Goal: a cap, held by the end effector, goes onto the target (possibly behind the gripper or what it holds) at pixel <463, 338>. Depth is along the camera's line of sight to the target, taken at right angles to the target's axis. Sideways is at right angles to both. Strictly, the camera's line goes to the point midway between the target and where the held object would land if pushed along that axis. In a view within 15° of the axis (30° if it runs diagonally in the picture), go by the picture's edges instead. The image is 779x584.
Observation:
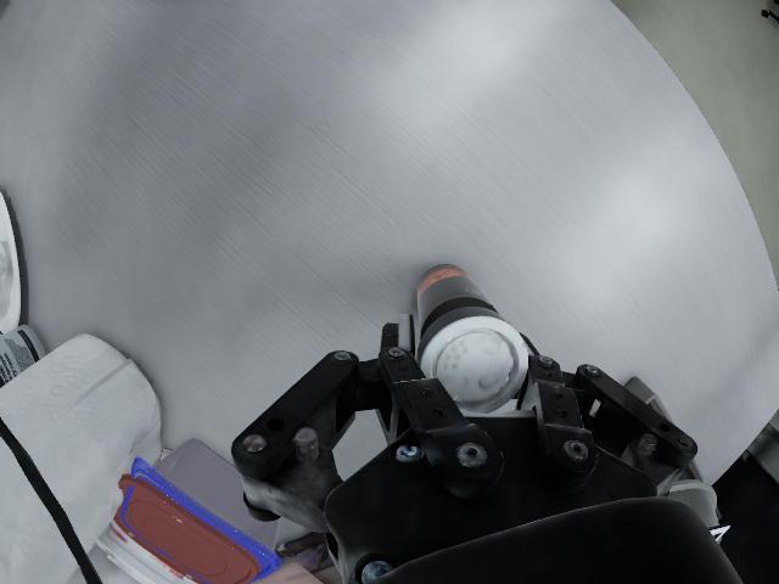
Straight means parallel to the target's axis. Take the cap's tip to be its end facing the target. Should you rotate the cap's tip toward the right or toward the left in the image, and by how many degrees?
Toward the right, 3°

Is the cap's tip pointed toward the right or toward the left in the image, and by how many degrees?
Toward the left, 3°

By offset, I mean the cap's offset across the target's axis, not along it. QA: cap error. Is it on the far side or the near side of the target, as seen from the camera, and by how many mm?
Near side, 4.5 mm

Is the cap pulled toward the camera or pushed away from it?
pulled

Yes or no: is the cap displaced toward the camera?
Yes
